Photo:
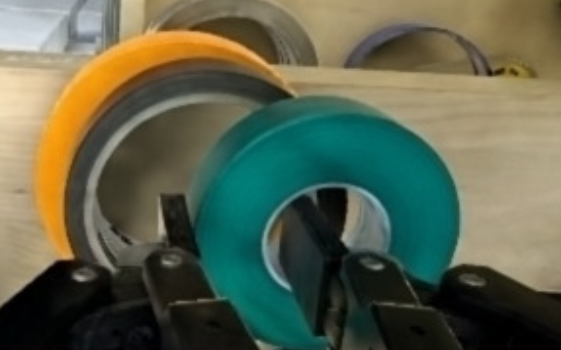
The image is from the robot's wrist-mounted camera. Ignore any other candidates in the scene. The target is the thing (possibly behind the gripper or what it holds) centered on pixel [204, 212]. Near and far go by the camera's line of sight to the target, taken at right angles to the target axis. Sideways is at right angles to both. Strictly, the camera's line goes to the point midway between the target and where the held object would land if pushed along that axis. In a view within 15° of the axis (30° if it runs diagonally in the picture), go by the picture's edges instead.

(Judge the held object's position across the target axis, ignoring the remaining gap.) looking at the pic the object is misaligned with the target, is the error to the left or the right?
to the right
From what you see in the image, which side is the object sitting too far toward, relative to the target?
The right
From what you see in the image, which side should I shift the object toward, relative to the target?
The left
